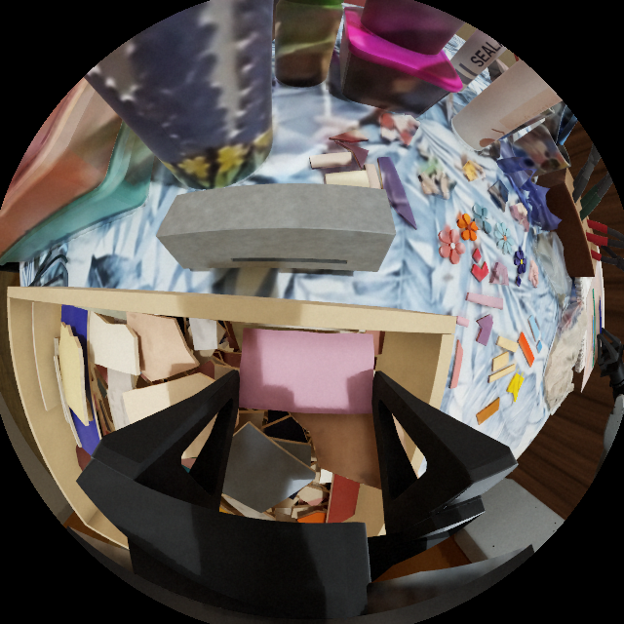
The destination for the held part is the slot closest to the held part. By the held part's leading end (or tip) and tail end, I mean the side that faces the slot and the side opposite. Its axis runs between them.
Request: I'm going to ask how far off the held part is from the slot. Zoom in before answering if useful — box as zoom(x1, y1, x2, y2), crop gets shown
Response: zoom(200, 160, 460, 420)
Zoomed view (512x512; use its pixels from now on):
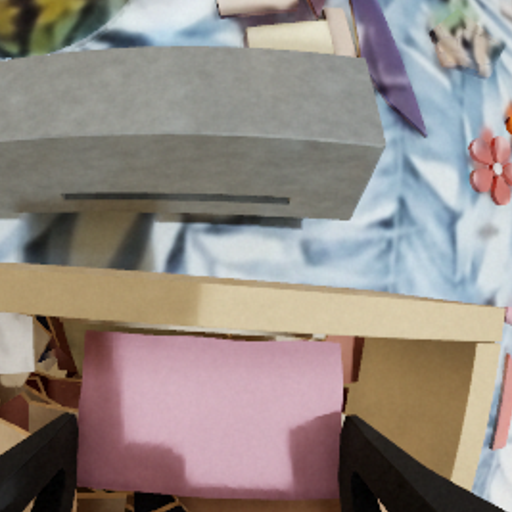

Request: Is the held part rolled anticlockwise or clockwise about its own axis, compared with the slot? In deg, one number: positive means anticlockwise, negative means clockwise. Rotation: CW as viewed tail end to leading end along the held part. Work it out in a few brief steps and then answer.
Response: Across its leading end, its midline runs from (87, 330) to (338, 341)
Matched to the slot, that would run from (87, 331) to (339, 341)
So it's rolled about 1° clockwise
So: -1

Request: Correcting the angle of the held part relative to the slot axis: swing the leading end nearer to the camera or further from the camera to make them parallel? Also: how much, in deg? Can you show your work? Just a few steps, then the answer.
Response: If it were straight, the held part would be seen about 74° from end-on
It's seen about 83° from end-on
Its tail end leans 83 - 74 = 9° further from the camera, so its leading end points nearer to the camera
So: 9° further

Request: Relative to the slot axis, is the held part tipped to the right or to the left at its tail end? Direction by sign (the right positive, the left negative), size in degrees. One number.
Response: +1
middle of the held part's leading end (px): (212, 337)
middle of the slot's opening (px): (172, 196)
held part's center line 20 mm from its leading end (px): (209, 413)
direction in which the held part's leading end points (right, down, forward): [0.04, -0.98, 0.20]
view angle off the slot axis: 56°
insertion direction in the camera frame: [0.04, -0.93, 0.36]
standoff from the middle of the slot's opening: 42.2 mm
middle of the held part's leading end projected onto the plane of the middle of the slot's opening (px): (219, 201)
